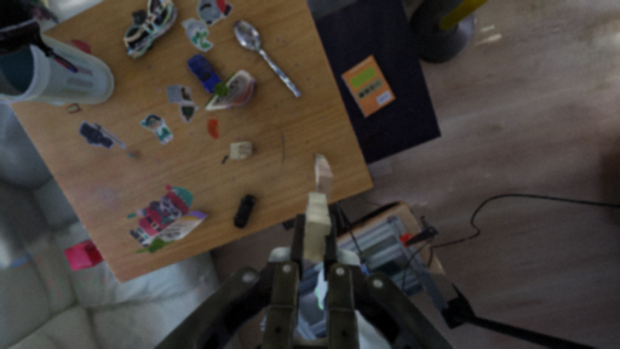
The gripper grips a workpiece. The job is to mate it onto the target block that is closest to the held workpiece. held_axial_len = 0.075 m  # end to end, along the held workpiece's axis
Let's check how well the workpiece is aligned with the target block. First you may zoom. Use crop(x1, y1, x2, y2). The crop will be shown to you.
crop(230, 150, 360, 280)
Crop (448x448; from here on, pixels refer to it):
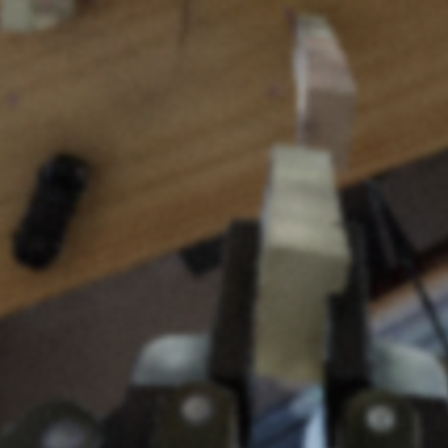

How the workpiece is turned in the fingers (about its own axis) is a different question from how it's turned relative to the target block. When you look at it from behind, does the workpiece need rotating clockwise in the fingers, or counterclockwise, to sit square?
counterclockwise

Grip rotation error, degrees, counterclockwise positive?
-6.9°

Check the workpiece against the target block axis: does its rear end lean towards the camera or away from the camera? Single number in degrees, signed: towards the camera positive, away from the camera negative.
0.9

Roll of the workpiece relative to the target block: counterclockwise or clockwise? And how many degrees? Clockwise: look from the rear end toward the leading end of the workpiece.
clockwise, 3.2 degrees

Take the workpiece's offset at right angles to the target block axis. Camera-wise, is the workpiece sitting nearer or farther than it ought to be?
farther

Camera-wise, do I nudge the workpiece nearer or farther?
nearer

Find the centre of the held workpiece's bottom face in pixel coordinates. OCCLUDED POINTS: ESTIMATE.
[293, 191]

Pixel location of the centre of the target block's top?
[327, 131]

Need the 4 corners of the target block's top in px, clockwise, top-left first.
[306, 87], [357, 92], [347, 174], [297, 169]

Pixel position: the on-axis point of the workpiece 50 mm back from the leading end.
[294, 264]

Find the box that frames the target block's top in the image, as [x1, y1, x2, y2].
[297, 87, 357, 174]

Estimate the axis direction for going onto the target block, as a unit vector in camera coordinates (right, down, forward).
[0.03, -0.19, 0.98]

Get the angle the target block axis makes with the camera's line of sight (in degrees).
14.4 degrees

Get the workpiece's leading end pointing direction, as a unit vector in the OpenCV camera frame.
[0.02, -0.17, 0.99]

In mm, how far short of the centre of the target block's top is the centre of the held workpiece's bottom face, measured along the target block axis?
Can't tell exactly from nearly end-on: about 7 to 32 mm. A side view would settle it.

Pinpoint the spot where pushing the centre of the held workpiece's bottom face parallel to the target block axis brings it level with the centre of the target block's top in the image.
[293, 165]
